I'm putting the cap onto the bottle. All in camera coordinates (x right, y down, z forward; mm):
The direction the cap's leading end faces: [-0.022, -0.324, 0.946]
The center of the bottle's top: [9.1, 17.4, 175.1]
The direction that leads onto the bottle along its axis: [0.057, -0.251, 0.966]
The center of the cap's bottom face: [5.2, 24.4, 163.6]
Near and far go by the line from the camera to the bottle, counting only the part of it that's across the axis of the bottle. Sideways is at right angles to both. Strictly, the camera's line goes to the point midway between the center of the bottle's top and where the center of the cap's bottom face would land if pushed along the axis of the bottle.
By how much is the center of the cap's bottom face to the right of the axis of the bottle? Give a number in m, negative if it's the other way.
-0.003
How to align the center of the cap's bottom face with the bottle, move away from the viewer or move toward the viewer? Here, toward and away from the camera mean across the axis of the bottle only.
Toward
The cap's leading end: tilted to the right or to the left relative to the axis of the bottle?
Left
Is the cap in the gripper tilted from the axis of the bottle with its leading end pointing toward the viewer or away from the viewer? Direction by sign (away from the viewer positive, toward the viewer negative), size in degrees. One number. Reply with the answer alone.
-4
